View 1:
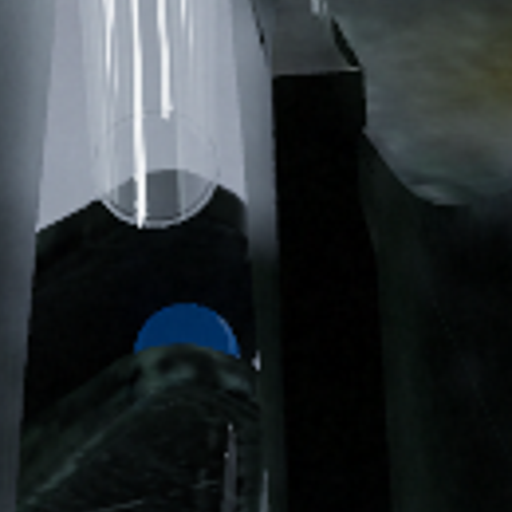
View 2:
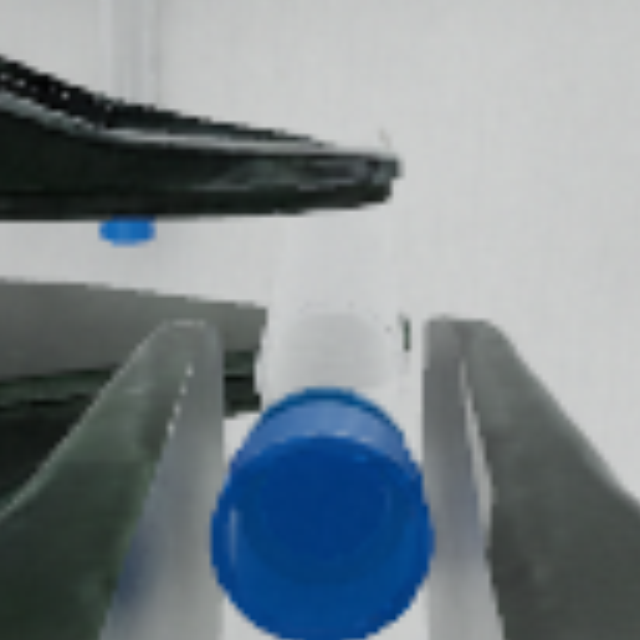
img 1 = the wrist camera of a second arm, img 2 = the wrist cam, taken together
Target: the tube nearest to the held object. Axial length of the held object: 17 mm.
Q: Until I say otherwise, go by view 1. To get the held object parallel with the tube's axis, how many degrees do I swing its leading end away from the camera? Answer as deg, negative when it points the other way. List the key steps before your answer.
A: Leading end at [185, 346]
10 mm back along its center line: [187, 394]
If it were straight, that would be at [187, 394]
The difference has a component of 0.1 px toward the camera
At about 9.31 px/mm, that's 0.1 / 9.31 = 0.0 mm
Its back end leans asin(0.0 / 10) = 0° that way
So: 0
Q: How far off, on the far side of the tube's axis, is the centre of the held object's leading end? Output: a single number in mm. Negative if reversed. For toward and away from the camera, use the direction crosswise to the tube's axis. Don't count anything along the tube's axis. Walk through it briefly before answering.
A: View 1: leading end at [185, 346], tube at [155, 167]
View 2: leading end at [326, 461], tube at [331, 375]
Let g be the gap along the axis, d the offset away from view 1's camera, and s the offset to the right in view 1
s ≈ 2.4 mm
In view 1 it looks 17.7 mm out along the axis: 0.53 g - 0.85 d + 0.01 s = 17.7
In view 2 it looks 0.0 mm across the axis (right is positive): 1.0 d - 0.07 s = 0.0
Solving: g = 33.6 mm, d = 0.2 mm
So: 0.2
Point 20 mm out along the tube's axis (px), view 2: [327, 442]
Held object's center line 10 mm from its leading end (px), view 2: [323, 507]
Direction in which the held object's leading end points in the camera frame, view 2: [0.01, -0.17, 0.98]
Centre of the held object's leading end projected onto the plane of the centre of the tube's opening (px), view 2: [332, 346]
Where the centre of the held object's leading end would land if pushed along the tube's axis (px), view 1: [180, 165]
